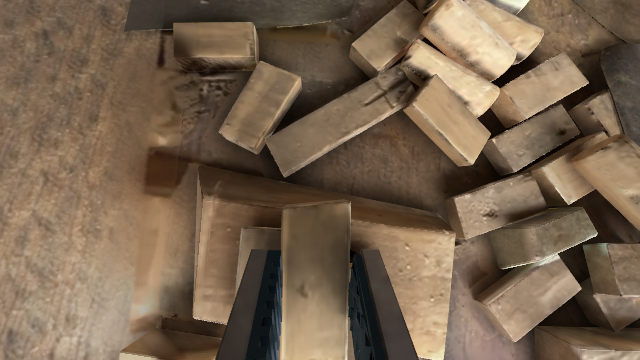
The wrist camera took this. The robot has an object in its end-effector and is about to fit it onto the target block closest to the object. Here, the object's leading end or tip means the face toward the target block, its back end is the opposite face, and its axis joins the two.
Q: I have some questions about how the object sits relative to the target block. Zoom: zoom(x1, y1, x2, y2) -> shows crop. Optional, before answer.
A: zoom(160, 100, 420, 360)
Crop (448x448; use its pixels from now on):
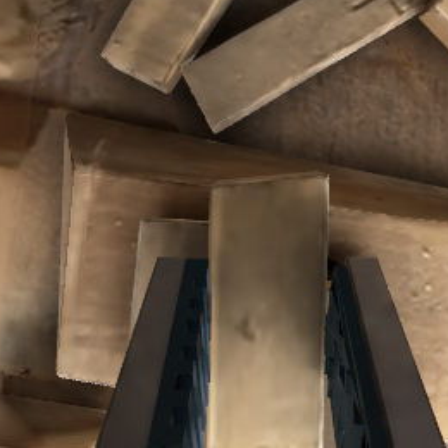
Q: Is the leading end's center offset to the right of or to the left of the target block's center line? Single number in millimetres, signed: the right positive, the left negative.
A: 19.0
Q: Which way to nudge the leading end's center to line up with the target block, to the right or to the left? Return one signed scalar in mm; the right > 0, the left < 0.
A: -19.0
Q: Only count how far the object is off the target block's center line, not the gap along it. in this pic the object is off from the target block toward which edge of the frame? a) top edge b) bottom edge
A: a
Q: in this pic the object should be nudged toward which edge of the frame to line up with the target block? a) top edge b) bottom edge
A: b
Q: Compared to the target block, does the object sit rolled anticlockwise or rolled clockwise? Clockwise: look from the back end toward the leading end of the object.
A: anticlockwise
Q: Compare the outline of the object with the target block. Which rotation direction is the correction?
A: Clockwise
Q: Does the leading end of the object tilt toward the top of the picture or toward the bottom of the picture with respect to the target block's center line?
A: up
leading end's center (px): (265, 292)
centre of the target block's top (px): (182, 318)
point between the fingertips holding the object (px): (267, 304)
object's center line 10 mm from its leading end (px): (266, 310)
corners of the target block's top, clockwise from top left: (138, 217), (242, 222), (230, 427), (117, 423)
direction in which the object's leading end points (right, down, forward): [-0.04, 0.02, 1.00]
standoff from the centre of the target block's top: 6.0 mm
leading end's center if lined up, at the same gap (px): (176, 325)
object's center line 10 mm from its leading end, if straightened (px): (265, 302)
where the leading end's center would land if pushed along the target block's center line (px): (265, 287)
